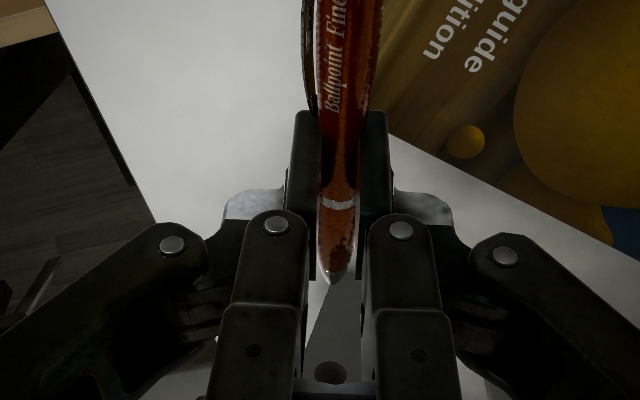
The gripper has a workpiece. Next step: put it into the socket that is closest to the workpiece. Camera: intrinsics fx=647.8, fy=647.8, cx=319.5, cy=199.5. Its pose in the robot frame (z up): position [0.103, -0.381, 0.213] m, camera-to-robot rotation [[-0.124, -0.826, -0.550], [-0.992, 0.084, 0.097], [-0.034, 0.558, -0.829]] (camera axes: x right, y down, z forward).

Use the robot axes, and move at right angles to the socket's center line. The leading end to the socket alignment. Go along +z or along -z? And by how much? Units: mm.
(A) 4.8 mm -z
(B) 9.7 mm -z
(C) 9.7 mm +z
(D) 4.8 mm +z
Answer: C

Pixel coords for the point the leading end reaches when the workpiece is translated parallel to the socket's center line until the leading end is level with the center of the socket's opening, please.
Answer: (327, 353)

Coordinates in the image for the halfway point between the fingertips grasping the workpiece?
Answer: (340, 143)

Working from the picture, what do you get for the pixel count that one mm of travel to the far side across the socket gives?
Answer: 2.2

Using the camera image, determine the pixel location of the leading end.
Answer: (332, 280)

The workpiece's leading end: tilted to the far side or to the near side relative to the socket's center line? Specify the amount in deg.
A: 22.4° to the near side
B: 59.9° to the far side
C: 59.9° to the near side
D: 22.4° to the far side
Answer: D

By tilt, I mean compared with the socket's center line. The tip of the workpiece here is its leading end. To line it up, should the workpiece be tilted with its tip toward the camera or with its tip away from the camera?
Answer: Tilt it 22.4° with its tip toward the camera.

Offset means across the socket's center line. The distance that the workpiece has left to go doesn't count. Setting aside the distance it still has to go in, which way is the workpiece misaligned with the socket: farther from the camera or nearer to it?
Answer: Farther

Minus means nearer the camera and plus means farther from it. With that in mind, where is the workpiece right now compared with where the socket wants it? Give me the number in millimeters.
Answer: +9.7 mm

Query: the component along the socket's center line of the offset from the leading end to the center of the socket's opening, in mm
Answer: 35.1 mm

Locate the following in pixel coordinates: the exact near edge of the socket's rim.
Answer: (329, 387)

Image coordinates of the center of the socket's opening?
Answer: (330, 374)

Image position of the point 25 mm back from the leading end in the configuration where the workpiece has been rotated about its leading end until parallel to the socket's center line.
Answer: (337, 219)

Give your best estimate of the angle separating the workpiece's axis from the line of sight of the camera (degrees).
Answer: 26.6°

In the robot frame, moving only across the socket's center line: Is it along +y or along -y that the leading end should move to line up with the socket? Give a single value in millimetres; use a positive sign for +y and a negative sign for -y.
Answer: -1.4

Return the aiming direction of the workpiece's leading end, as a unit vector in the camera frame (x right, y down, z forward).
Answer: [-0.02, 0.55, 0.83]

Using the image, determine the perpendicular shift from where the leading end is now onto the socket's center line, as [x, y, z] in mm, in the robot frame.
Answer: [-0.2, -1.4, 9.7]

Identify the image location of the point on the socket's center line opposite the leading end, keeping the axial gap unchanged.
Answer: (336, 300)

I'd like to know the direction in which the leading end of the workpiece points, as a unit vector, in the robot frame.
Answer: [-0.91, 0.15, -0.38]

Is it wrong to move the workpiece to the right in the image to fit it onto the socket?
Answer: No

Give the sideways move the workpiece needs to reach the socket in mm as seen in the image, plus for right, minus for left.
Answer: +1.8 mm

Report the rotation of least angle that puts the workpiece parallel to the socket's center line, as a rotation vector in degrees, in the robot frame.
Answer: [4, 22, -1]
